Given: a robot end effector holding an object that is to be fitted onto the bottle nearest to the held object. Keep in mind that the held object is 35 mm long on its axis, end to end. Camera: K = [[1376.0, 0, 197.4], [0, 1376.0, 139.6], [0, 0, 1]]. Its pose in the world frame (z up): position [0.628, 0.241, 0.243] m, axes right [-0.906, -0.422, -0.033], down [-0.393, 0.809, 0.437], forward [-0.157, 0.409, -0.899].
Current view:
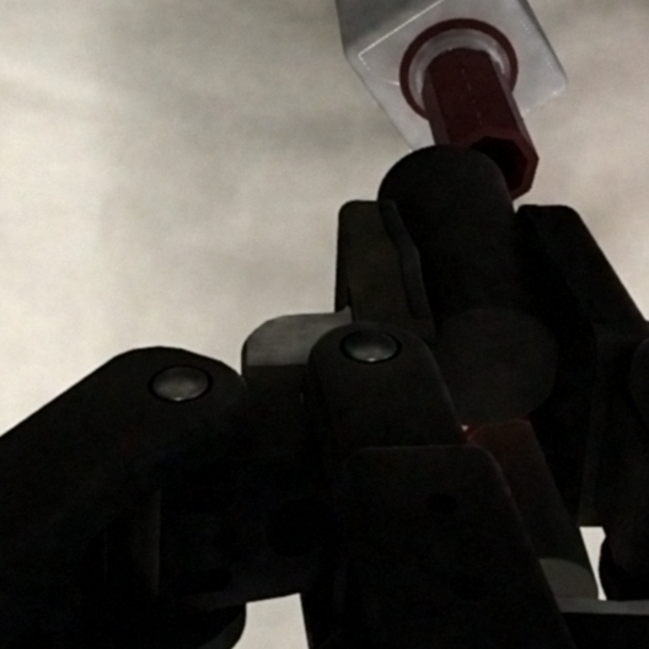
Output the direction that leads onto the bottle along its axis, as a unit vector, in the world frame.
[0.00, 0.00, -1.00]
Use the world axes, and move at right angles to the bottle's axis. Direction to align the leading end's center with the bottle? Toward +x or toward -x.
-x
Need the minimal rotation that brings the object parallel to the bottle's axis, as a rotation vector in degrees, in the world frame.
[3, 2, 0]
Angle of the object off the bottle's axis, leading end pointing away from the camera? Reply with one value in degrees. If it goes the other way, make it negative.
-4
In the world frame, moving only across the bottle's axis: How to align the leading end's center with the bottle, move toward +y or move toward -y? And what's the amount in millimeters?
-y, 4.0 mm
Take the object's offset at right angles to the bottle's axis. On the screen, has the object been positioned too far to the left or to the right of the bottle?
It has been positioned too far to the left.
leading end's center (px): (441, 198)
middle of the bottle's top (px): (491, 168)
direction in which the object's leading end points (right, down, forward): [0.02, -0.50, 0.87]
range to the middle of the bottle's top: 18.9 cm
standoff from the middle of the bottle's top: 7.2 mm
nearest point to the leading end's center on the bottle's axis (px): (500, 193)
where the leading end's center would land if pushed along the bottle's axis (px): (434, 173)
